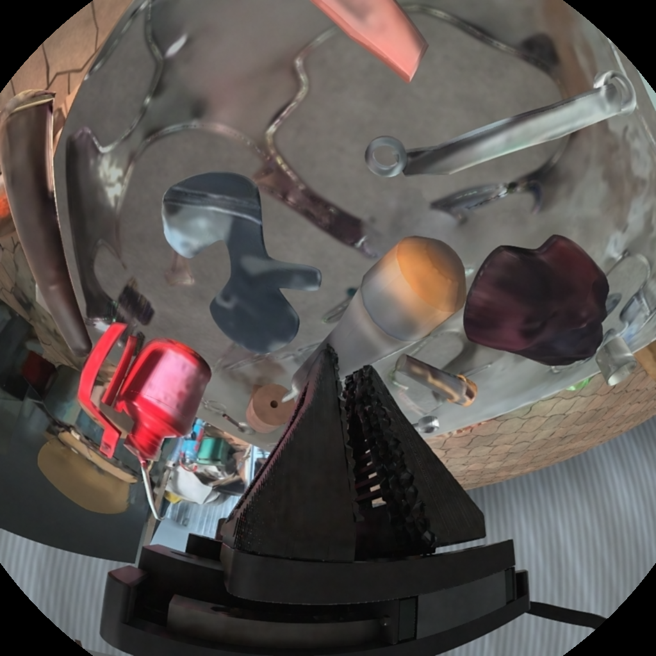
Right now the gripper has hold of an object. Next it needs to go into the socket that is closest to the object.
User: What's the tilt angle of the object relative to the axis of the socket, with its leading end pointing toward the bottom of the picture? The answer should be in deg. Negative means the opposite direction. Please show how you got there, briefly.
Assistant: Leading end at x=282, y=401
50 mm back along its center line: x=297, y=389
If it were straight, that would be at x=298, y=385
The difference has a component of 4.7 px toward the bottom of the picture
At about 1.35 px/mm, that's 4.7 / 1.35 = 3.5 mm
Its back end leans asin(3.5 / 50) = 4° that way, so its leading end points toward the top of the picture
Answer: -4
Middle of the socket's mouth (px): x=274, y=404
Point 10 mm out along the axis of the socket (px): x=276, y=401
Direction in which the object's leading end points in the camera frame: [-0.35, 0.40, 0.85]

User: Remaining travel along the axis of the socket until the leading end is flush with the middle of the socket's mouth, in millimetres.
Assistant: Can't tell exactly at this size: probably 3 to 30 mm. A closer look would help.
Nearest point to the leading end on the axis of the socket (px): x=278, y=399
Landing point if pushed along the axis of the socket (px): x=278, y=405
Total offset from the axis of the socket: 3.9 mm
